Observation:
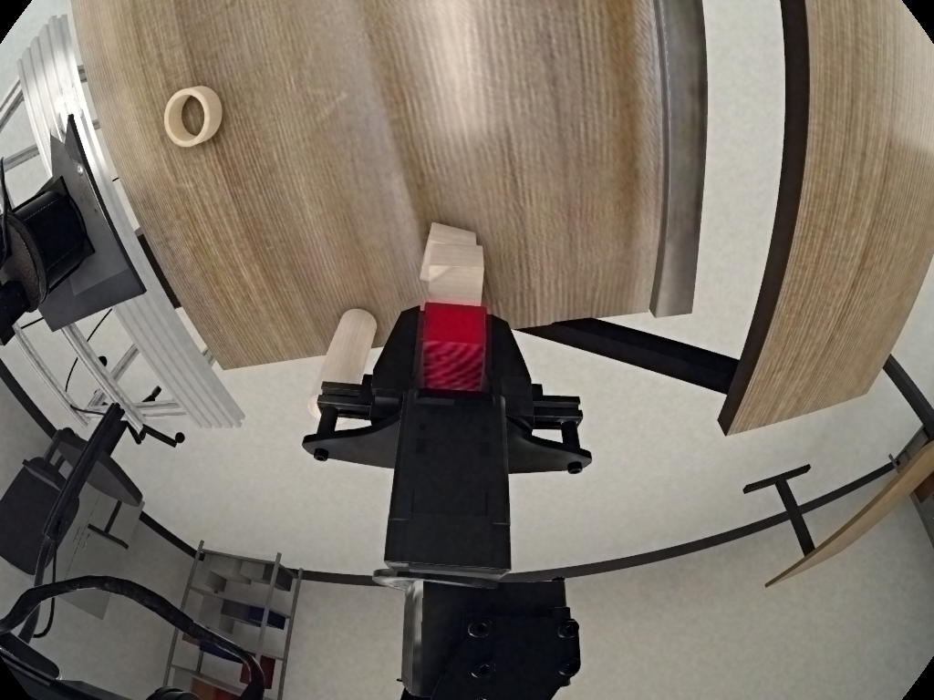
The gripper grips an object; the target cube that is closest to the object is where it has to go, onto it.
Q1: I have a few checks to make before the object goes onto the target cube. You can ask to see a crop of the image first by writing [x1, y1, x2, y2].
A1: [370, 230, 540, 400]
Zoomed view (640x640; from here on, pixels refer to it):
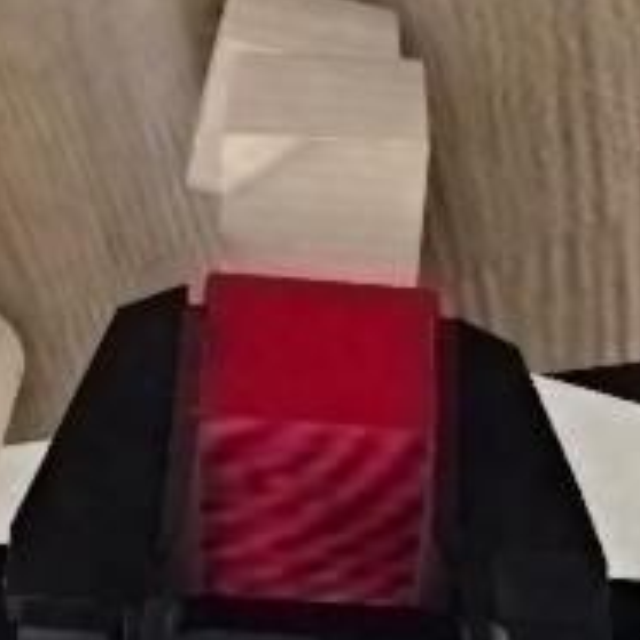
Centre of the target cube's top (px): (320, 227)
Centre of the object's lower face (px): (314, 377)
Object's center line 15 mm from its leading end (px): (311, 448)
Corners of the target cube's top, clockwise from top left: (218, 134), (431, 143), (415, 314), (218, 305)
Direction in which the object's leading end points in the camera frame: [-0.01, -0.60, 0.80]
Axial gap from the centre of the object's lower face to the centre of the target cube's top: 36.8 mm
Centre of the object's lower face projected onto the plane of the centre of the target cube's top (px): (321, 226)
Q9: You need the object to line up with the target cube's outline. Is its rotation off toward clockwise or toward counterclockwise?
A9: It's off toward clockwise.
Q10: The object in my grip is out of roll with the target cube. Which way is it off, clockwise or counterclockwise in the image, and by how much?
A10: Clockwise, by 2°.
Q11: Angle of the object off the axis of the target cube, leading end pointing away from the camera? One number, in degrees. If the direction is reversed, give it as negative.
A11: 4
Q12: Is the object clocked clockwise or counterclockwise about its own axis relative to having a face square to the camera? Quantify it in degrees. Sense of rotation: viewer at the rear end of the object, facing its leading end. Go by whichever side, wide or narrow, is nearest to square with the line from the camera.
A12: 3° clockwise
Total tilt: 4°
